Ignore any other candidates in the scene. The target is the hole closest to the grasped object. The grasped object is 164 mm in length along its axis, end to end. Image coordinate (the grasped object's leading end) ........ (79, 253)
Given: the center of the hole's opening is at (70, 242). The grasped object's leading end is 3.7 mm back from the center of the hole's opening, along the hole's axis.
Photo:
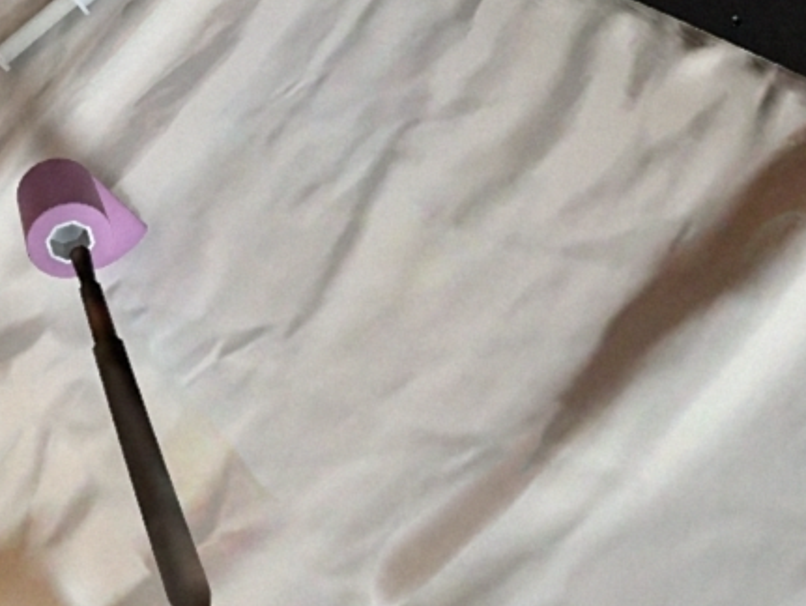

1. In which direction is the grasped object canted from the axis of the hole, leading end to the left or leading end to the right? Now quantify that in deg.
0.3 degrees right

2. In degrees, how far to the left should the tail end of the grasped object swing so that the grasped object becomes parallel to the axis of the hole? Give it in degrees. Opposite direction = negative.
-0.3

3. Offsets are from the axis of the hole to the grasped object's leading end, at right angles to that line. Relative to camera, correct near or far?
Near

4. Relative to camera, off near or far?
Far

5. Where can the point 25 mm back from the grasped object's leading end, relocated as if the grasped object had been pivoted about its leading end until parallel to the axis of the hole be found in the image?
(94, 300)

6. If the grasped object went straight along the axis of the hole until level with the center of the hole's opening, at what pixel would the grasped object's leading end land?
(77, 246)

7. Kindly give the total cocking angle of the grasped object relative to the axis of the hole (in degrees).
0.6
